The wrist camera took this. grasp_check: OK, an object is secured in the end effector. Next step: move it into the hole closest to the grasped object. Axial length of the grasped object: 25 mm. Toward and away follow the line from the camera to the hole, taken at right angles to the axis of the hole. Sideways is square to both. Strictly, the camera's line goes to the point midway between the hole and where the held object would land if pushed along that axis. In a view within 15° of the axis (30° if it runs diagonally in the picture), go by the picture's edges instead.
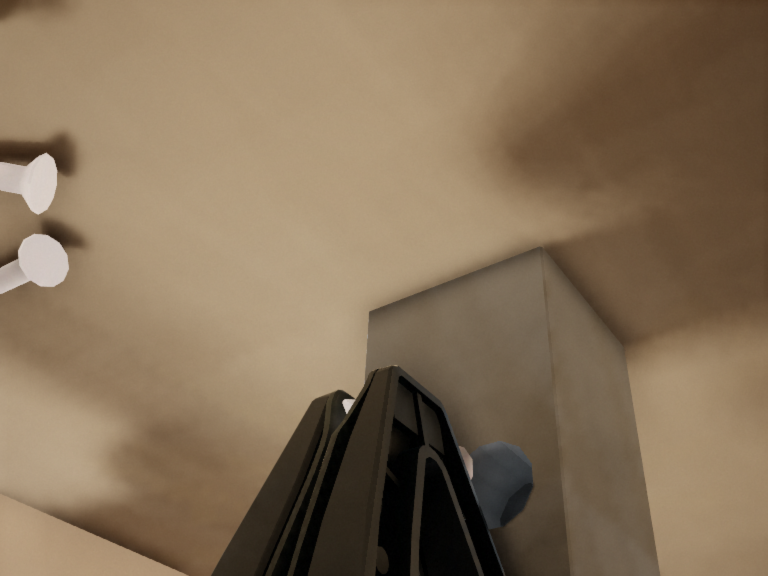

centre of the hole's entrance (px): (491, 484)
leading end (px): (445, 475)
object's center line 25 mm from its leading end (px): (346, 403)
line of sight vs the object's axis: 38°
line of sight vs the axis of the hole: 37°
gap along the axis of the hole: 5 mm
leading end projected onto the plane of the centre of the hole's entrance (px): (464, 488)
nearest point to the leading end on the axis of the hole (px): (472, 470)

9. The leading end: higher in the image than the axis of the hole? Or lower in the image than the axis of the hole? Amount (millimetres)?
lower, 3 mm

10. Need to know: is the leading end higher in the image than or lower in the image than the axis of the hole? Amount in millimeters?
lower, 3 mm

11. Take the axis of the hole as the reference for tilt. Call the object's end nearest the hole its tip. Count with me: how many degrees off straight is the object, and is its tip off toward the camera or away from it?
2 degrees, away from the camera.

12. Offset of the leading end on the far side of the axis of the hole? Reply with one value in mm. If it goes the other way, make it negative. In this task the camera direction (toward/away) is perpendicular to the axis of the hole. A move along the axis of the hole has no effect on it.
4

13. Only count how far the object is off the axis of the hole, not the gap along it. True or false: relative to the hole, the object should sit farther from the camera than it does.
False
